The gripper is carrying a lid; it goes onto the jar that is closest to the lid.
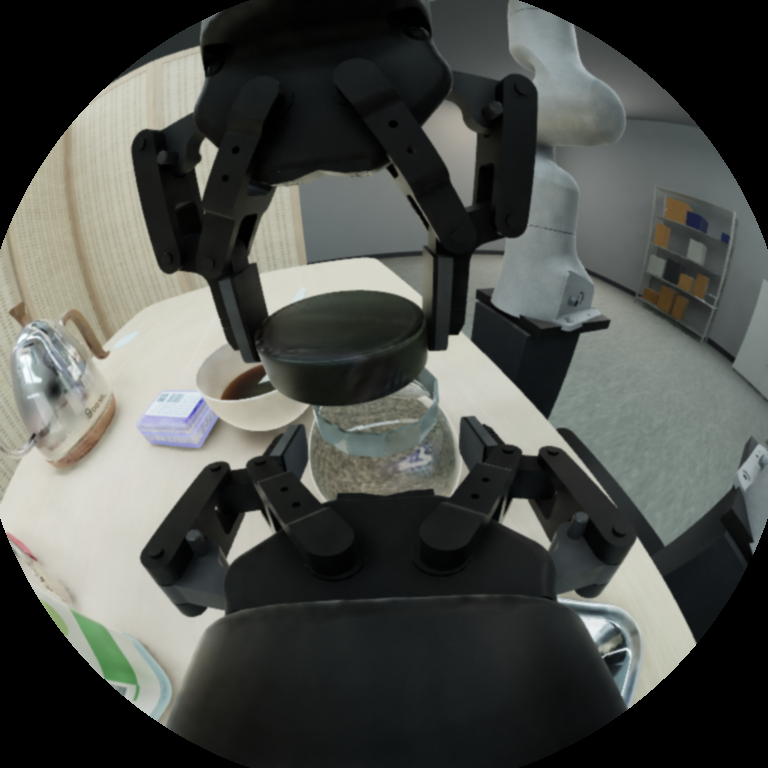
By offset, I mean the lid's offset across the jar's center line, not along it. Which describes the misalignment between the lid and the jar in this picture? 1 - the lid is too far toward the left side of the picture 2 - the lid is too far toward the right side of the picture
1
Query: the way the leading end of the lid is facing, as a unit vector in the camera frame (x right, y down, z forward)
[0.04, 0.80, 0.60]
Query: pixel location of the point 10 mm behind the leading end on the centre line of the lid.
(343, 331)
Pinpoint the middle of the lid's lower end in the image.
(346, 353)
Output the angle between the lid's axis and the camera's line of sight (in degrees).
60
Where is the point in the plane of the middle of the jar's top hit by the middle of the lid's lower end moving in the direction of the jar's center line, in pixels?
(351, 392)
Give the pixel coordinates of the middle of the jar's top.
(374, 387)
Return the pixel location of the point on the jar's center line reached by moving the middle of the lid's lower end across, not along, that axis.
(371, 348)
